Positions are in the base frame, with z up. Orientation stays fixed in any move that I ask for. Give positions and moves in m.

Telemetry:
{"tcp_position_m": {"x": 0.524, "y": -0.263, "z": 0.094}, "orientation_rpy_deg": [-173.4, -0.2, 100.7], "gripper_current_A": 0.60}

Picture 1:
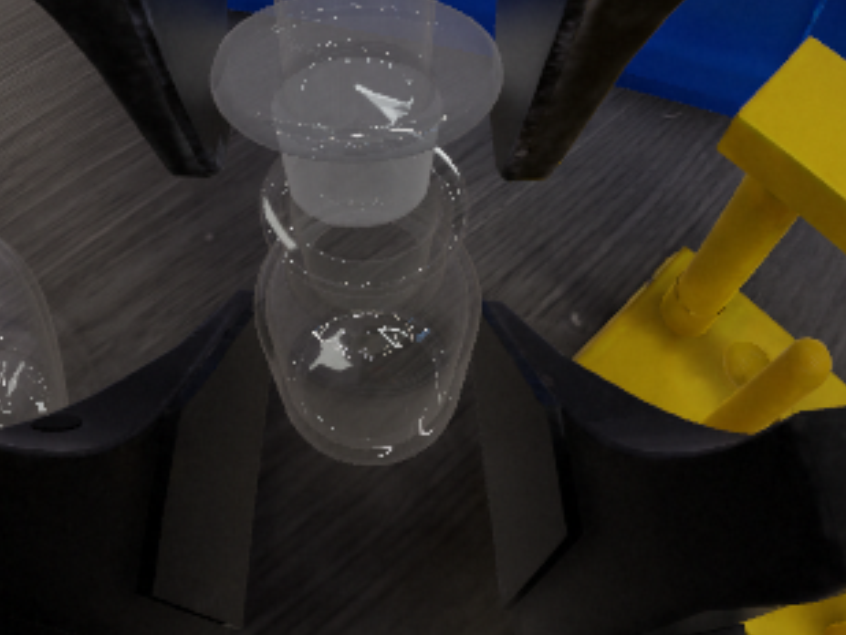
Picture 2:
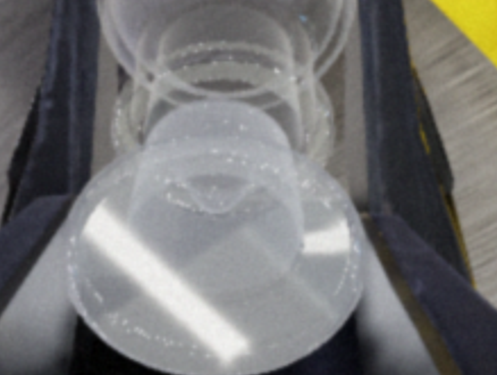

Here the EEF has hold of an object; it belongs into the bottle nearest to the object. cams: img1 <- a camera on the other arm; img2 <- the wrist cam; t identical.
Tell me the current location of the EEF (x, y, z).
{"x": 0.524, "y": -0.263, "z": 0.094}
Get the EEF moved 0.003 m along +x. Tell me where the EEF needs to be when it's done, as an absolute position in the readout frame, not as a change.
{"x": 0.527, "y": -0.263, "z": 0.094}
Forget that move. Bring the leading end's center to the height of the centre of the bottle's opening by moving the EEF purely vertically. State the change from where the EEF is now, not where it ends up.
{"x": 0.000, "y": 0.000, "z": -0.004}
